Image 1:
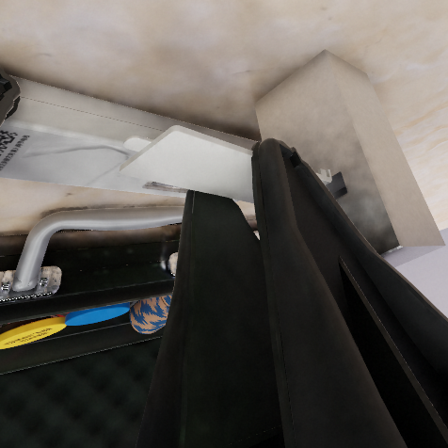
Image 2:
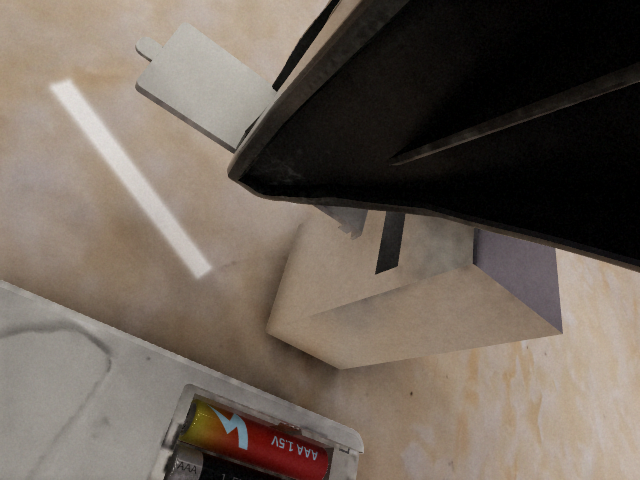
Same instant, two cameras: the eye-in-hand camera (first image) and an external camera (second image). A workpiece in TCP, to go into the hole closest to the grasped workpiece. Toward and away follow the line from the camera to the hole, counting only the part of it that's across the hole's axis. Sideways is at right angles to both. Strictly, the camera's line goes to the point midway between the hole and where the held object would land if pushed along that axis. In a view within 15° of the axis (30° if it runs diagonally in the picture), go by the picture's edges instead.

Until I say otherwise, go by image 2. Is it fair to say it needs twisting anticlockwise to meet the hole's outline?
Yes
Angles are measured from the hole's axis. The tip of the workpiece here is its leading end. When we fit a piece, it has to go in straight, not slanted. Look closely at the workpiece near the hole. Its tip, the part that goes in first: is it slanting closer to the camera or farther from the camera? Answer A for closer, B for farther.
A
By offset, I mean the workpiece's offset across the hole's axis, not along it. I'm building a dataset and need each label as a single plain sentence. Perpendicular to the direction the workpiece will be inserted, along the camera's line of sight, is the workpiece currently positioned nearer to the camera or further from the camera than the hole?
It is positioned further from the camera.
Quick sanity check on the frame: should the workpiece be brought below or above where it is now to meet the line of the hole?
Below
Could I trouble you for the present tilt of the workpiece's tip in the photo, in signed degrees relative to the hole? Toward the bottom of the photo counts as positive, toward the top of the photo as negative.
-2°
